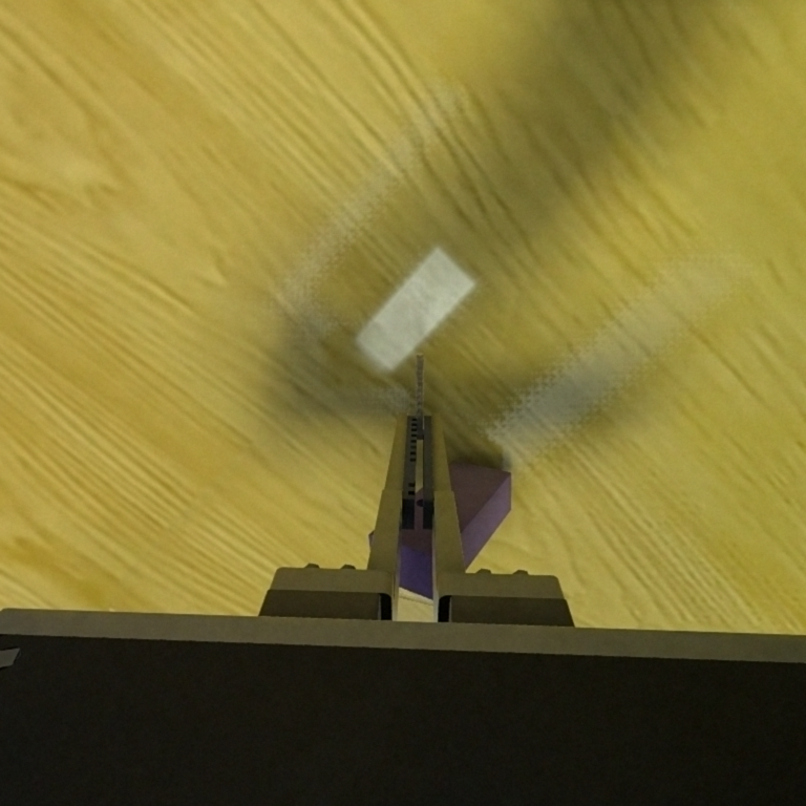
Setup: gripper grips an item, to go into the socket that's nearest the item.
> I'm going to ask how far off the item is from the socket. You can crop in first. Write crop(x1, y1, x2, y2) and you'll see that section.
crop(330, 360, 500, 530)
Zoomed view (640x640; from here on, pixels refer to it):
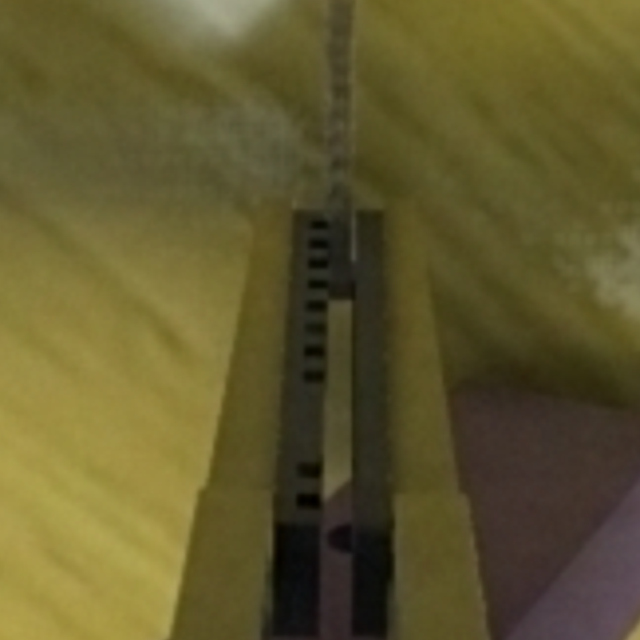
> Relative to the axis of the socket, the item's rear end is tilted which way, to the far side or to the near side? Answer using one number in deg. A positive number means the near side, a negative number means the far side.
7
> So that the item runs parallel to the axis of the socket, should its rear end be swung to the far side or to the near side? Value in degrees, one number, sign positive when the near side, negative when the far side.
-7
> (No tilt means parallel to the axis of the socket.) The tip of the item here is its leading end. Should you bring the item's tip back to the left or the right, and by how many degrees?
The right, 4°
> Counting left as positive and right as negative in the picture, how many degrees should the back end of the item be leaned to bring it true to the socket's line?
4°
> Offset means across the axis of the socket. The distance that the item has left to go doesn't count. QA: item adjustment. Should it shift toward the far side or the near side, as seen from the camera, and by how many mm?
Near side, 4 mm
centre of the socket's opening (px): (353, 537)
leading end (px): (336, 293)
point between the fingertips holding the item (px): (337, 252)
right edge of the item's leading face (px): (361, 293)
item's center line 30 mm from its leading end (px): (339, 34)
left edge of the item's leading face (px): (311, 293)
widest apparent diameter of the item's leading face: 50 px
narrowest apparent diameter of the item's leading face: 24 px
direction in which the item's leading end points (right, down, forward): [0.01, 0.90, 0.43]
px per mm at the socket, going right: 9.0
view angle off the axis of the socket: 59 degrees
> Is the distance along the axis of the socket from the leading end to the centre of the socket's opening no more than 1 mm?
no
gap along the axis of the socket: 0.028 m
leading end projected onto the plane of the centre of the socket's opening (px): (351, 521)
